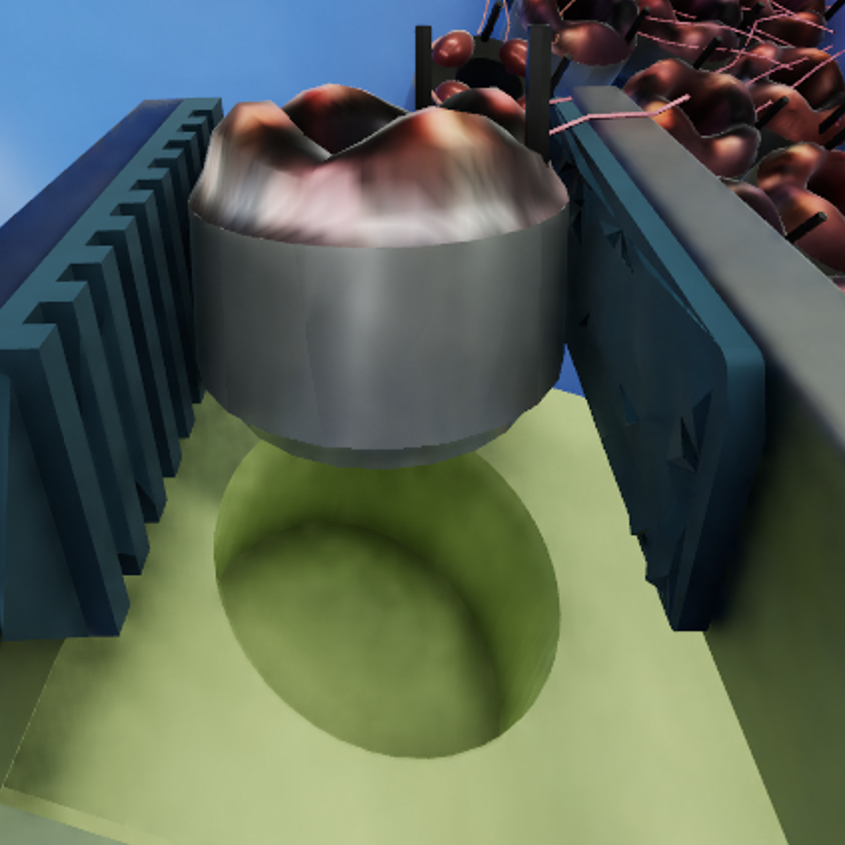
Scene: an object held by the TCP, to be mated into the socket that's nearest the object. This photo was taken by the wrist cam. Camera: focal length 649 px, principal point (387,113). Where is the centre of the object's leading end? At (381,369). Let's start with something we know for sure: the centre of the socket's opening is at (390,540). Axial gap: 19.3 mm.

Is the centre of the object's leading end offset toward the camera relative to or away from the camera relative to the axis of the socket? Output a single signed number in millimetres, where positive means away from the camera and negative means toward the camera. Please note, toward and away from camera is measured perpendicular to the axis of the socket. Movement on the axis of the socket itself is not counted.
+0.8

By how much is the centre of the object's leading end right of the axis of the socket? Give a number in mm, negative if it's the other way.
-6.4

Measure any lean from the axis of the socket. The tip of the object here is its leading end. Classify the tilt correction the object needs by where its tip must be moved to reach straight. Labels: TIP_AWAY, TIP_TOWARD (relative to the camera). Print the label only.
TIP_AWAY

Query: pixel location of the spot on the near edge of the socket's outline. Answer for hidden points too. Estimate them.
(336,738)

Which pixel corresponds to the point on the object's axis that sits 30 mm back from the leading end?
(378,75)

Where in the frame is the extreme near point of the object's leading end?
(333,468)

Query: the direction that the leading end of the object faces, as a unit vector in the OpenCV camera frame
[0.01, 0.99, 0.14]

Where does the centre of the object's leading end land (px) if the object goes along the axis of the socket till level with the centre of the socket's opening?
(338,510)
